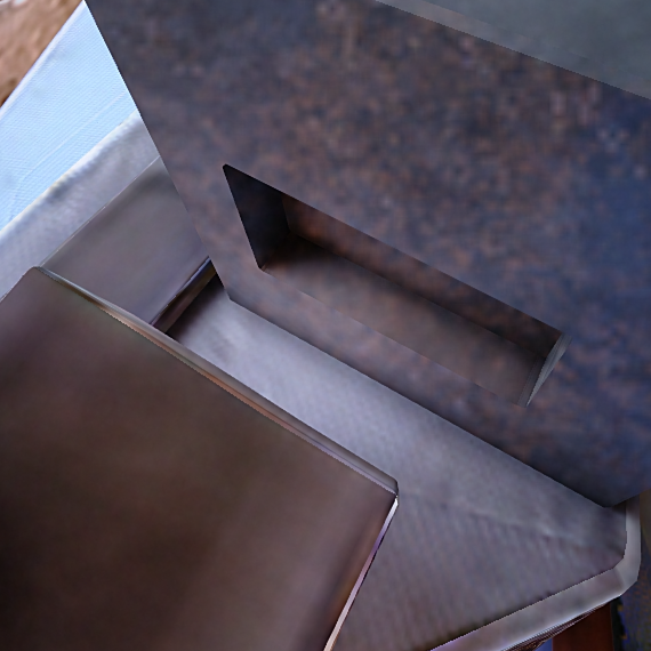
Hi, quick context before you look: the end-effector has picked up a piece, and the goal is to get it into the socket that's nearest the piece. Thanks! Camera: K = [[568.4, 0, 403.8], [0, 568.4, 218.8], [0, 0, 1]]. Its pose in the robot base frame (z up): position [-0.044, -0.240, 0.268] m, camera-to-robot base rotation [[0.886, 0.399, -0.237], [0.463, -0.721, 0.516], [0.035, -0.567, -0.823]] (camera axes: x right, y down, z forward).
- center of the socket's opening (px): (382, 293)
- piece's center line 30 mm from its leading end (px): (79, 625)
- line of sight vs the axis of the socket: 67°
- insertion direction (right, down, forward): [0.48, -0.71, 0.51]
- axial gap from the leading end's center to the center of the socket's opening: 22.9 mm
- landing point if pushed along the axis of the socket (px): (333, 245)
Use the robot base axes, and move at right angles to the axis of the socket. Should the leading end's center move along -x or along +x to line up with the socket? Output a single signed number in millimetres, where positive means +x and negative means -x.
8.4
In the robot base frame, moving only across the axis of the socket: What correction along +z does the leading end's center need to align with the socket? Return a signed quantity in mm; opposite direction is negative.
-7.5
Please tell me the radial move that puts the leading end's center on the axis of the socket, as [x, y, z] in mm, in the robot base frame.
[8.4, -0.1, -7.5]
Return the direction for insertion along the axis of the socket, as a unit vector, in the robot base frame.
[0.02, 1.00, 0.00]
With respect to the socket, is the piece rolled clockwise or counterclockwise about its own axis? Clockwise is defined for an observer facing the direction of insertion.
clockwise
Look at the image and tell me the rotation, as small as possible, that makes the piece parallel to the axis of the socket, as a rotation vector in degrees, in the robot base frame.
[-11, 0, 0]
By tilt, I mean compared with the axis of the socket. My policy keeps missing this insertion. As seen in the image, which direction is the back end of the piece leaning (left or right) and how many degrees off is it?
Right, 3 degrees
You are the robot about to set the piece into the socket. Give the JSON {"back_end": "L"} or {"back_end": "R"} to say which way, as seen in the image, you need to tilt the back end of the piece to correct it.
{"back_end": "L"}
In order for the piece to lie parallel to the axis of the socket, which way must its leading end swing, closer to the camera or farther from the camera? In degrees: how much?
farther, 11°
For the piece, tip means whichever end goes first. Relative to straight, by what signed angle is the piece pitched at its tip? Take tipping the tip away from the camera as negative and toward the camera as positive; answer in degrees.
+11°
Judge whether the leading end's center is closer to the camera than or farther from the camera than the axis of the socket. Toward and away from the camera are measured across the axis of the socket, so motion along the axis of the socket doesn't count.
closer
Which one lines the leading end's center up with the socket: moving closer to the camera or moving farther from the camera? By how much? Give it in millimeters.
farther, 4.6 mm
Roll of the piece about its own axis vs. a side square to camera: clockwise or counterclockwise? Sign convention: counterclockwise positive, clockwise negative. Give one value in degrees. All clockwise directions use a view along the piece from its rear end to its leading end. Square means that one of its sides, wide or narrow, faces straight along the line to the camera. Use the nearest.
17
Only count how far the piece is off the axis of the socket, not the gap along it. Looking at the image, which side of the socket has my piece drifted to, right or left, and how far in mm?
Left, 10.3 mm
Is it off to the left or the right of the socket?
left
